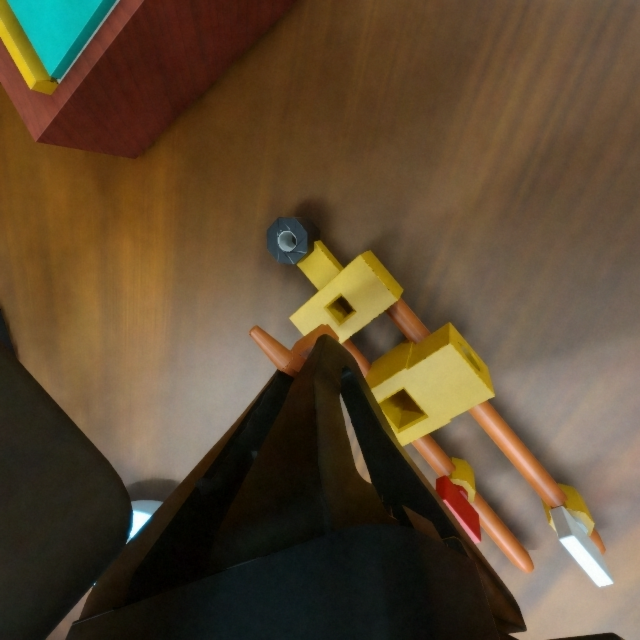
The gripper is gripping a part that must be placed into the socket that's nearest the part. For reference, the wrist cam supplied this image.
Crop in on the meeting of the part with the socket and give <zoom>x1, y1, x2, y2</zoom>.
<zoom>270, 290, 370, 390</zoom>
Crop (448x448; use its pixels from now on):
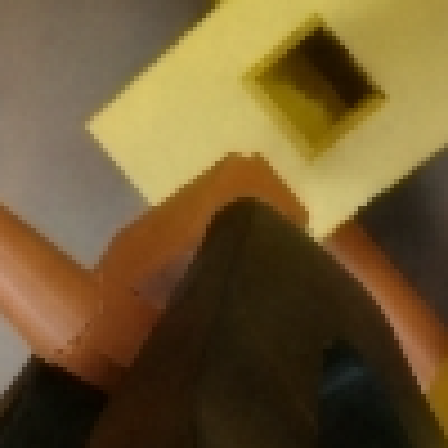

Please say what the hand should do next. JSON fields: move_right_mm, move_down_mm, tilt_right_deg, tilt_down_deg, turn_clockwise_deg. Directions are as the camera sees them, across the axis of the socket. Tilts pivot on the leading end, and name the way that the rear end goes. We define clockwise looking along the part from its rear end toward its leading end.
{"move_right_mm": 3.2, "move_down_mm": -8.7, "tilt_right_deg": -8, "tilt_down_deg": -5, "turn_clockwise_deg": -4}

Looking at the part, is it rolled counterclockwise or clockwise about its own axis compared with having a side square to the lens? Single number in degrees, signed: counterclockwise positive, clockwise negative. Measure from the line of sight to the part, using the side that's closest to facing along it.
-27.8

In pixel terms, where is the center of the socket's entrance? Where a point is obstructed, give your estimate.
(312, 89)

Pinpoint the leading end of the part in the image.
(258, 192)

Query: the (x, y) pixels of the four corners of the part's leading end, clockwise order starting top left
(208, 183), (262, 145), (308, 200), (253, 237)

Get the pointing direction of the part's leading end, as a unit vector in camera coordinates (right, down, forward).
[0.21, -0.38, 0.90]

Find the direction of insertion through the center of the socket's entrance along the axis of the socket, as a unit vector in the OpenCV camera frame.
[0.34, -0.29, 0.90]

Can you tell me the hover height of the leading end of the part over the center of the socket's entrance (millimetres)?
6 mm

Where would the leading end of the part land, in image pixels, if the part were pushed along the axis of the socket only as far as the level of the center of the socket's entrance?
(279, 171)
